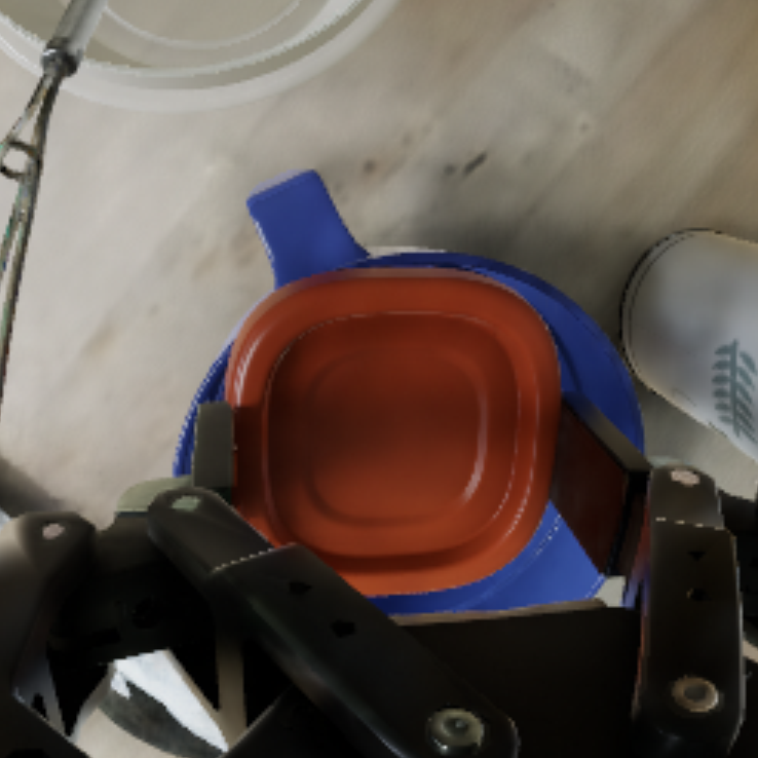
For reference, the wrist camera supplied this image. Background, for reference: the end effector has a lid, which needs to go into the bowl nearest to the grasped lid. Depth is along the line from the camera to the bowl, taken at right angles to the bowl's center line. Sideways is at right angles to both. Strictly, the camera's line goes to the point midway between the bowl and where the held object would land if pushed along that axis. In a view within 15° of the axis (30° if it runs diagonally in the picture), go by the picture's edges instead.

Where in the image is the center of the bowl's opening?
(421, 501)
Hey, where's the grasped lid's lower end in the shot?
(392, 433)
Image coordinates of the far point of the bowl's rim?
(501, 665)
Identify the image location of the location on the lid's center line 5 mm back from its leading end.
(397, 442)
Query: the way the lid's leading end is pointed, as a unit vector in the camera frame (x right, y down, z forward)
[-0.04, -0.33, 0.94]
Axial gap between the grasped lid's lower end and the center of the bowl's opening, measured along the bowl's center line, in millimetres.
2.0 mm
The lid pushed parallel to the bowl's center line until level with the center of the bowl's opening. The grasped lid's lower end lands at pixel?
(390, 430)
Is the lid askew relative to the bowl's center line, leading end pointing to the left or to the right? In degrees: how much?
left, 1°
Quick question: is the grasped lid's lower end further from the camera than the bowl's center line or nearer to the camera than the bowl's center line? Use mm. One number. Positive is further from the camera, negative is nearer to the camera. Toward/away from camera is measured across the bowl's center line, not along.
-17.9
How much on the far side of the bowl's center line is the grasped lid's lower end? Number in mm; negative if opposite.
-17.9
